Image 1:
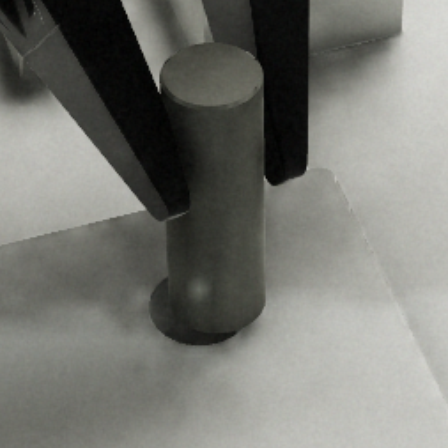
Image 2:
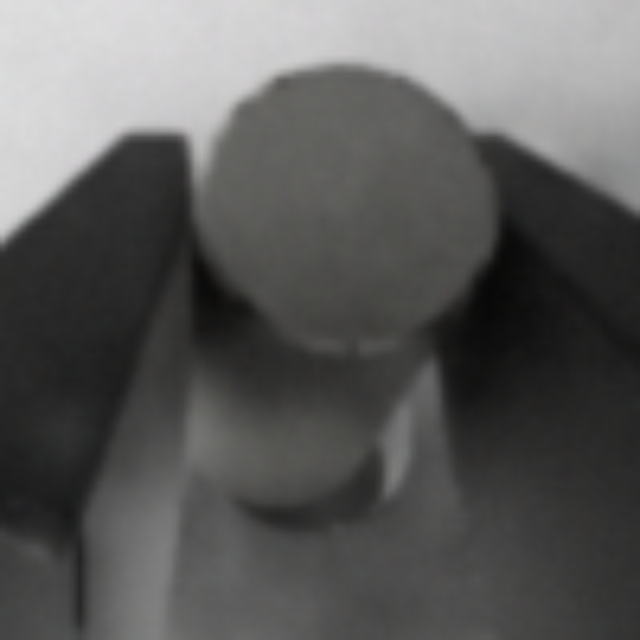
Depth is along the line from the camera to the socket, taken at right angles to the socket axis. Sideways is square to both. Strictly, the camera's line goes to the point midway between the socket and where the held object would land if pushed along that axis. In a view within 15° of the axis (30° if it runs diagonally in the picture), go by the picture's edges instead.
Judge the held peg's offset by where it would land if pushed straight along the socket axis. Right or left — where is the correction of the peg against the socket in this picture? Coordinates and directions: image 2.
Right

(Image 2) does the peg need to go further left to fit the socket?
no

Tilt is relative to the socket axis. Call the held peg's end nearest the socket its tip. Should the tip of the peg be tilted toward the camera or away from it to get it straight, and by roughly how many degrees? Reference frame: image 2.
Toward the camera, 5°
